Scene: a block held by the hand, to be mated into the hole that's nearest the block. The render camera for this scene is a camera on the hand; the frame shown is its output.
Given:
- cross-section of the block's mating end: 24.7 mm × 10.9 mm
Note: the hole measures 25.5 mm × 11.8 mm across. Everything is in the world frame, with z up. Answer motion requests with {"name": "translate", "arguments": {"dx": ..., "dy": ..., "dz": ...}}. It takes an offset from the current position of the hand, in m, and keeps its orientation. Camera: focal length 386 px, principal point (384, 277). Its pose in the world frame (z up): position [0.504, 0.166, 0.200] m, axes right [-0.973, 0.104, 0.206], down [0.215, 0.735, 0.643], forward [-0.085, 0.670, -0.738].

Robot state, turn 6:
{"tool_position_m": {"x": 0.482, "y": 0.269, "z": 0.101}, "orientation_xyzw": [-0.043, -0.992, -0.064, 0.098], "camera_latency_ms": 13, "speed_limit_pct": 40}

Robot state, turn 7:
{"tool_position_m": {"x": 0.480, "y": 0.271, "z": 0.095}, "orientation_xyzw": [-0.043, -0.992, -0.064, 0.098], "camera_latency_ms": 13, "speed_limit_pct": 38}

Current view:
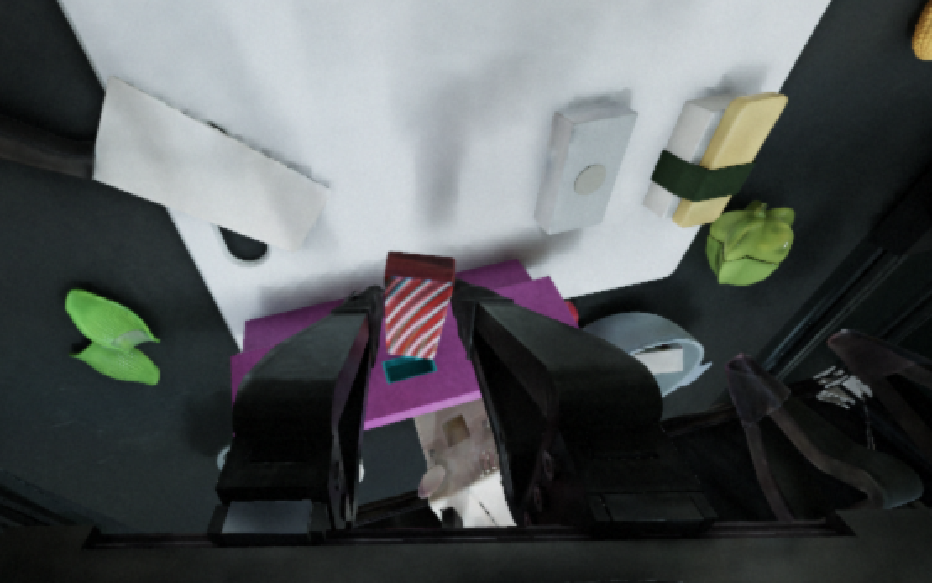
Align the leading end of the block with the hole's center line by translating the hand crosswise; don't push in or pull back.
{"name": "translate", "arguments": {"dx": 0.002, "dy": 0.001, "dz": 0.005}}

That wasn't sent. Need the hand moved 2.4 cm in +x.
{"name": "translate", "arguments": {"dx": 0.024, "dy": 0.000, "dz": 0.000}}

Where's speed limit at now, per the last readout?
38%
